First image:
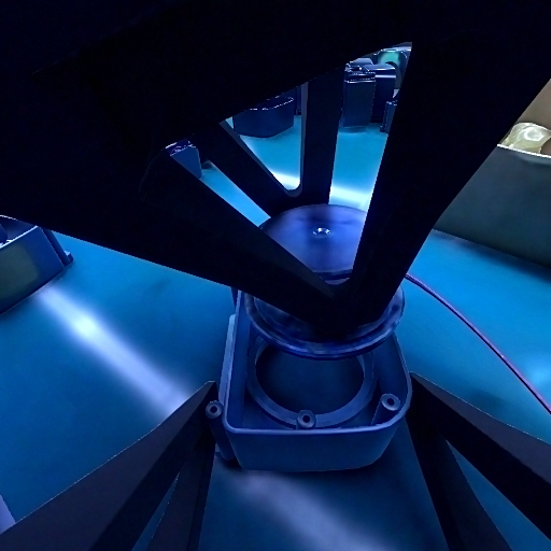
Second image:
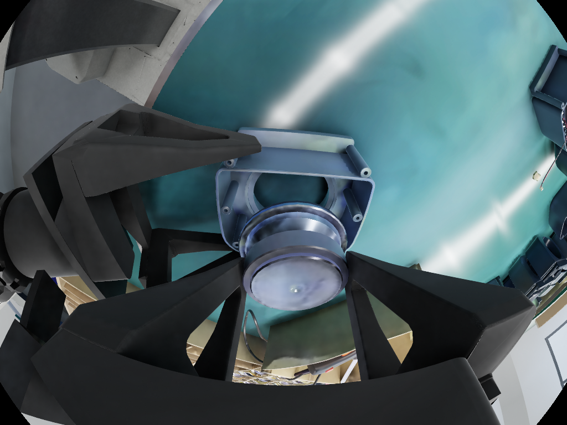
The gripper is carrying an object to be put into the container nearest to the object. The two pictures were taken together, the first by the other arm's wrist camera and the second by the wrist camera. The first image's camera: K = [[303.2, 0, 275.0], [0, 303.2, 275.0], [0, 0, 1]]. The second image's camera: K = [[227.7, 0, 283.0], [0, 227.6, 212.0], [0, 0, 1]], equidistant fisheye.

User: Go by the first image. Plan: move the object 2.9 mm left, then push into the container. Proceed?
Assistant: Not yet. Swing the object's back end 2.6° right, pivoting on its leading end. Then make that move, and guide it straight in.
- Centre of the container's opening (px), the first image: (311, 324)
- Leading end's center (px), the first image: (321, 297)
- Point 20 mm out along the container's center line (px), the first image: (313, 285)
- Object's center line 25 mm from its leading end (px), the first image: (321, 235)
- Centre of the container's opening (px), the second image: (292, 221)
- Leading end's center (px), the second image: (292, 245)
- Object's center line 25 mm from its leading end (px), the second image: (296, 286)
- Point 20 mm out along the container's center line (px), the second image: (293, 249)
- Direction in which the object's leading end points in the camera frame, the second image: [-0.03, -0.58, 0.81]
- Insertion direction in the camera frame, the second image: [0.00, -0.62, 0.79]
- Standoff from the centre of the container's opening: 14.4 mm
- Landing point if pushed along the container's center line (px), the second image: (292, 225)
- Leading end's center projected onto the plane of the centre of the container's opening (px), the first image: (319, 324)
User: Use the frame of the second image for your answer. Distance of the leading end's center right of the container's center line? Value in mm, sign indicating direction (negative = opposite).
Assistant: -0.4
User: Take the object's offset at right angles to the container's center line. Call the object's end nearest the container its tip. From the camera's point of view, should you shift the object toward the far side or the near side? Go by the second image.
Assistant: The near side
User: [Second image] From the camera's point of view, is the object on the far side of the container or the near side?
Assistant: The far side
